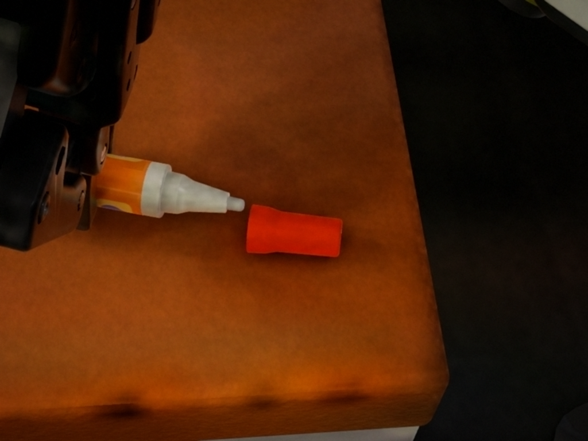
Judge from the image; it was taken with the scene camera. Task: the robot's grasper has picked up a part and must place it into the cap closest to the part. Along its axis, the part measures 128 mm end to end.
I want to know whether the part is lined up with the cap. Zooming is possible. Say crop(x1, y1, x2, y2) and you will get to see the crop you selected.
crop(130, 120, 270, 260)
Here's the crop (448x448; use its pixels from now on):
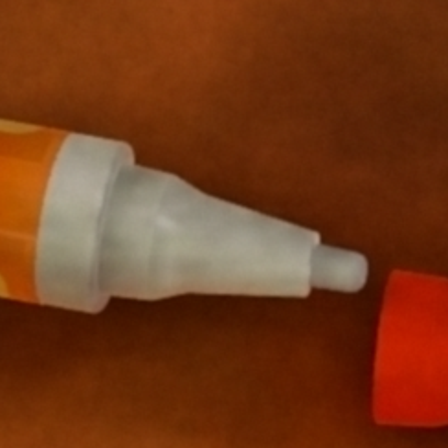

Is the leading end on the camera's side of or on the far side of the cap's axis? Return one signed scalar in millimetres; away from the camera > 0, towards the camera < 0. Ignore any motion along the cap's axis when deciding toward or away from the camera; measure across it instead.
-7.1

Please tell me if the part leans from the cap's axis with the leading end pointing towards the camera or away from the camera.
Away

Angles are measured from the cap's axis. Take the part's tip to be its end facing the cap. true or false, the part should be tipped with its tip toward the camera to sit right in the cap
true

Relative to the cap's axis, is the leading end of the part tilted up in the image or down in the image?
Down
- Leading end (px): [365, 274]
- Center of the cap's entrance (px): [385, 346]
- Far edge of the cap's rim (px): [392, 346]
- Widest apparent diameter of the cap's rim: 133 px
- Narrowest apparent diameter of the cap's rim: 14 px
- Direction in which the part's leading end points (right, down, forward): [0.98, 0.18, -0.01]
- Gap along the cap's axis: 1.7 mm
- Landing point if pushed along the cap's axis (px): [384, 276]
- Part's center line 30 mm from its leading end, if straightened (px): [47, 240]
